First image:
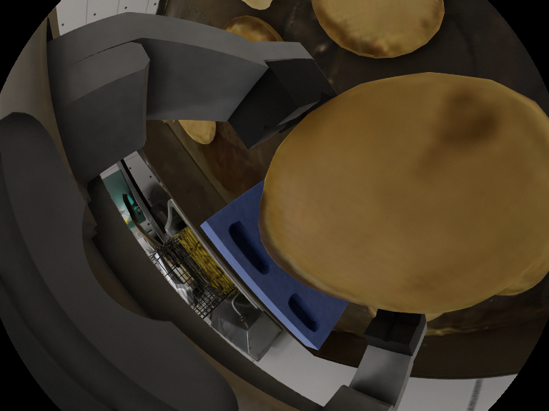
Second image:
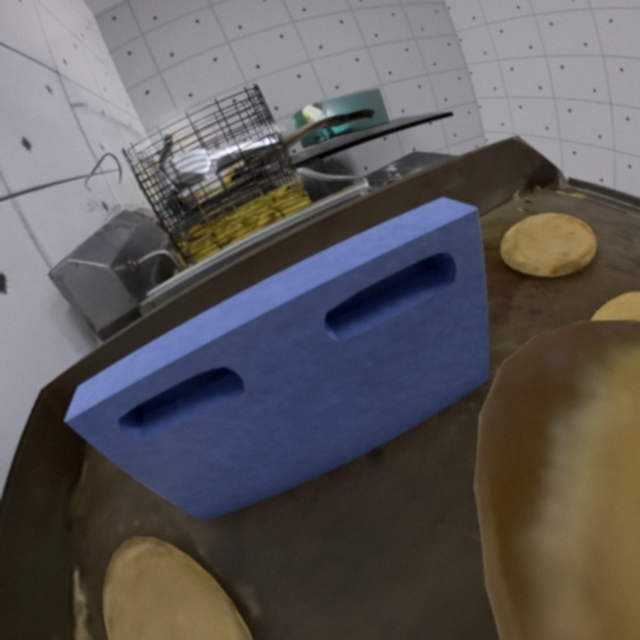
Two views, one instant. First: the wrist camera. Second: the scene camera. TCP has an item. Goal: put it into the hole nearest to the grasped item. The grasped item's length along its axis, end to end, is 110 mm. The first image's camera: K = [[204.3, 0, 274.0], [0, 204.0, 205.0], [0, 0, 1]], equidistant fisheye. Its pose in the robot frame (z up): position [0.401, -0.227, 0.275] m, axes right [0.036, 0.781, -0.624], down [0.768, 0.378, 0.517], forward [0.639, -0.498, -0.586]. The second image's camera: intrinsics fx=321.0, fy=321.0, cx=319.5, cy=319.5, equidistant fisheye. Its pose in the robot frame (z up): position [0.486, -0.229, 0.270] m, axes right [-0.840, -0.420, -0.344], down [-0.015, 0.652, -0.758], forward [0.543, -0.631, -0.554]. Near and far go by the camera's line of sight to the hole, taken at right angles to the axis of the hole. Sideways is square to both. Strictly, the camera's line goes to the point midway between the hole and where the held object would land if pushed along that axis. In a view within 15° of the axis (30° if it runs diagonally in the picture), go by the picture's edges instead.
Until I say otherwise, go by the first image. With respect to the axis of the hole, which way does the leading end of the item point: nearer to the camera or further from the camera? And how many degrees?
further, 5°
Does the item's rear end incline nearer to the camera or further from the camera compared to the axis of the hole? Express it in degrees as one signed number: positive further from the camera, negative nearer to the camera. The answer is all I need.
-5
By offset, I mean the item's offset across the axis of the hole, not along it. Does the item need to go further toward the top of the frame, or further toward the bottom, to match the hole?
Further toward the top
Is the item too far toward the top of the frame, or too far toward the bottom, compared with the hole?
Too far toward the bottom
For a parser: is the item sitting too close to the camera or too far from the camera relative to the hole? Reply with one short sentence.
It is too close to the camera.
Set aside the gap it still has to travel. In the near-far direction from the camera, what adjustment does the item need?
Move it farther from the camera.
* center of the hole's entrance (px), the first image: [250, 248]
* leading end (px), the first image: [275, 254]
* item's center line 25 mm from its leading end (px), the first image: [304, 249]
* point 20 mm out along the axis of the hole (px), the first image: [264, 246]
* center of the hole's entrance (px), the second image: [395, 294]
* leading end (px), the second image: [517, 356]
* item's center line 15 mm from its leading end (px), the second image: [587, 406]
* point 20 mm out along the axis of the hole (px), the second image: [434, 328]
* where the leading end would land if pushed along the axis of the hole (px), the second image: [386, 258]
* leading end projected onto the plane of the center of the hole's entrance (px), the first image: [238, 259]
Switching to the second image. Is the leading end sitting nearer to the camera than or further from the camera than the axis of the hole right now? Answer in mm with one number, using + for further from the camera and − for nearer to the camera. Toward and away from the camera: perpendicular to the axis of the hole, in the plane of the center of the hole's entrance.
-10.1
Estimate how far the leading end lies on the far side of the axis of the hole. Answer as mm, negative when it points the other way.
-10.1
